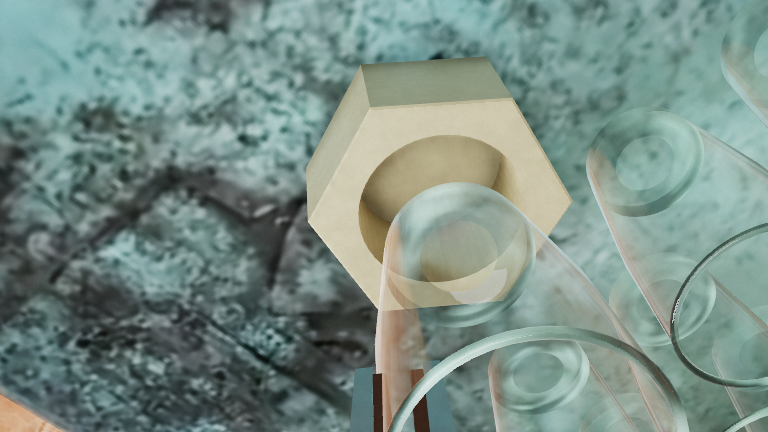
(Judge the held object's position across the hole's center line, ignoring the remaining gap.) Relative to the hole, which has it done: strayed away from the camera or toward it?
toward
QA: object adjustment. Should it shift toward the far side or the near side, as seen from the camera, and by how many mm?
Far side, 5 mm
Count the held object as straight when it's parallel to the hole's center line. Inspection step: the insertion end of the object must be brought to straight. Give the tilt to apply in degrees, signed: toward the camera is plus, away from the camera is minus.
8°
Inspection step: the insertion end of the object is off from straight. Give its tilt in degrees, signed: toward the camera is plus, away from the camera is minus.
-8°
